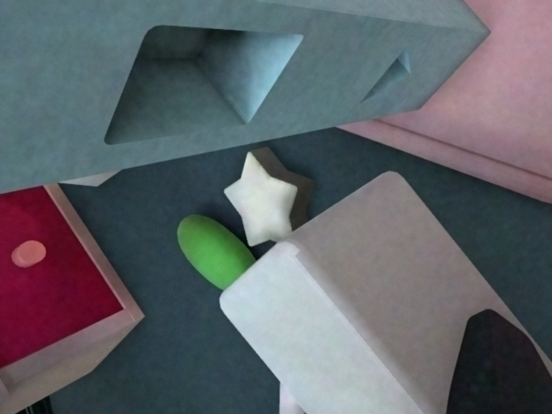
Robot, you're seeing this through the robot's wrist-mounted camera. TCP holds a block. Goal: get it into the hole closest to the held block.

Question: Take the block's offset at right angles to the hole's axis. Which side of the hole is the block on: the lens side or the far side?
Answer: the far side
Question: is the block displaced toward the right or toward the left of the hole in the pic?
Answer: toward the left
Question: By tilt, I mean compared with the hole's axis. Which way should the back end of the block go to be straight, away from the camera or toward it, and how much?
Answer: Toward the camera, 7.5 degrees.
